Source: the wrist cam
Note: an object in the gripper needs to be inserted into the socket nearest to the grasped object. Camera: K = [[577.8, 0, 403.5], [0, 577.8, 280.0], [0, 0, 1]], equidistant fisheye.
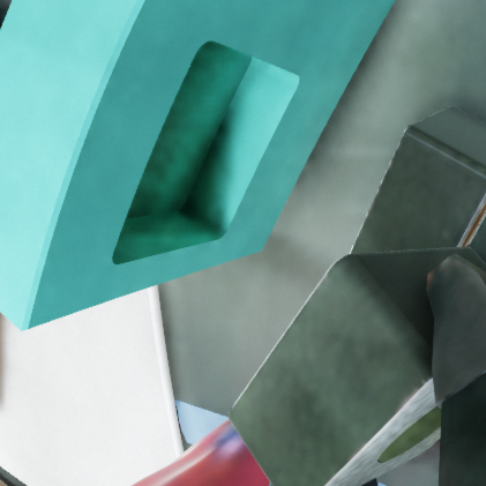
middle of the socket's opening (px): (214, 157)
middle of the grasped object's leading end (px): (351, 323)
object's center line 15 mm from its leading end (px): (405, 394)
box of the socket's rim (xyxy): [107, 37, 303, 267]
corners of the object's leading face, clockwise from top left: (334, 243), (473, 242), (362, 371), (219, 411)
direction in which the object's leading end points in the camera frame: [-0.60, -0.72, 0.36]
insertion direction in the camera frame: [-0.85, -0.52, 0.08]
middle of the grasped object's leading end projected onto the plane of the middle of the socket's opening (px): (177, 211)
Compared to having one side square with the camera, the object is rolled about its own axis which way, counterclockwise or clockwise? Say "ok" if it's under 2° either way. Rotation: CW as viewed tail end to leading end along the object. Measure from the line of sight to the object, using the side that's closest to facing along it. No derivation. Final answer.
counterclockwise
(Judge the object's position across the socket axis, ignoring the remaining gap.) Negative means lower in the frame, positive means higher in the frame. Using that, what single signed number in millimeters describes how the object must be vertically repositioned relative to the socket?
+11.8 mm
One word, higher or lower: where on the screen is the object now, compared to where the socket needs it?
lower
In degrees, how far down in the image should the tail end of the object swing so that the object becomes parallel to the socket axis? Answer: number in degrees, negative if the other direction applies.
-18
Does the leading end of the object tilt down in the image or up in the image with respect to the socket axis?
up
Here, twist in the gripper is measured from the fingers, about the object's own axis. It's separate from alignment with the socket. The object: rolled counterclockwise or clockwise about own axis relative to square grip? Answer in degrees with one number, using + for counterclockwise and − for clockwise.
-1
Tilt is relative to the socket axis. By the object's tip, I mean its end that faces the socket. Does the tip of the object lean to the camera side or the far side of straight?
It leans to the far side, by 17°.
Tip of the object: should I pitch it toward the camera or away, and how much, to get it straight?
Toward, 17°
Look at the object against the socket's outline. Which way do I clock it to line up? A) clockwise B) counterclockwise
A
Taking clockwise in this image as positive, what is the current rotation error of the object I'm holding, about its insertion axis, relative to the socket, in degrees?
-9°
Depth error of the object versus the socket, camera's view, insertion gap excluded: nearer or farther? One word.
nearer
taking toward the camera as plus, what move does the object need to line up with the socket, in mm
-1.4 mm
